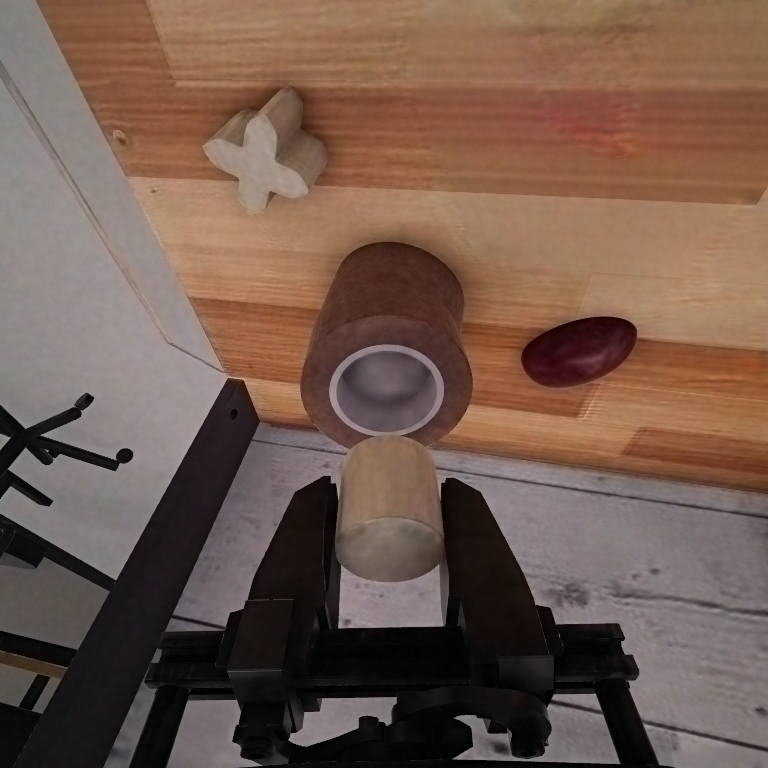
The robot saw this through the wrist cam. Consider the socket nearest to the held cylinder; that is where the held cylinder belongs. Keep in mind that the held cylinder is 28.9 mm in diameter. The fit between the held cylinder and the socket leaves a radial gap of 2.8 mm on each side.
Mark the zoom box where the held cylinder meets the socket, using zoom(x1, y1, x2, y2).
zoom(170, 250, 540, 620)
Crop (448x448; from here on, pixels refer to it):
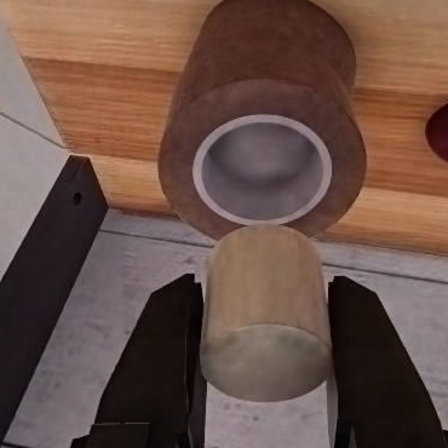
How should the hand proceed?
Shift the held cylinder 1.09 cm toward the camera. Then push it straight in.
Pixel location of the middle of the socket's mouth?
(262, 174)
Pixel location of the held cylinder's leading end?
(264, 264)
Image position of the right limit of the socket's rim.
(323, 172)
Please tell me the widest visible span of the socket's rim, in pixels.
122 px
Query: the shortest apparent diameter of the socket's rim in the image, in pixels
98 px
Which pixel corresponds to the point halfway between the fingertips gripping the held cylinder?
(265, 306)
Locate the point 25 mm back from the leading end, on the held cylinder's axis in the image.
(266, 347)
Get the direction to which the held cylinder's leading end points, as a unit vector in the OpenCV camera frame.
[-0.01, -0.58, 0.82]
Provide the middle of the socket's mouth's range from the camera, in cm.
15.0 cm
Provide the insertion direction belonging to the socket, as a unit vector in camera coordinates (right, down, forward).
[-0.02, -0.58, 0.82]
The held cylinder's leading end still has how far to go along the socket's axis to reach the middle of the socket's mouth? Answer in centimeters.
2.39 cm
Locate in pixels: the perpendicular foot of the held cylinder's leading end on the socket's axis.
(264, 232)
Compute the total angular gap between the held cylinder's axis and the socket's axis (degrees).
0.8°
